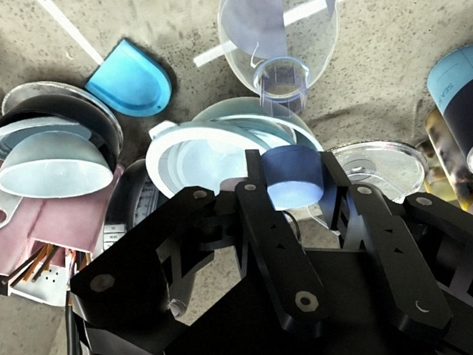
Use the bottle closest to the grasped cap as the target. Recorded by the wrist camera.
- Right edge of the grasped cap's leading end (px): (320, 159)
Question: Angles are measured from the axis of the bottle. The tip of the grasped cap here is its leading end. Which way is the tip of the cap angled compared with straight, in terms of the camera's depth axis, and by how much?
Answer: Toward the camera, 9°
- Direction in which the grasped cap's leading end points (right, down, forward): [0.04, -0.85, 0.53]
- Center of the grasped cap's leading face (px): (288, 161)
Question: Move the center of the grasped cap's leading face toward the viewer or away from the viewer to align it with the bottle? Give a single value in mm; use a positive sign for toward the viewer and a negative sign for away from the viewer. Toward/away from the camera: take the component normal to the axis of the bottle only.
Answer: 13.4
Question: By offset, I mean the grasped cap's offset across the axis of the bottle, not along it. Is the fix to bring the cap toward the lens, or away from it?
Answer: Toward the lens, 13.4 mm.
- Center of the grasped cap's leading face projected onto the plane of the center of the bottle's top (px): (285, 120)
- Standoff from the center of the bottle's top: 29.4 mm
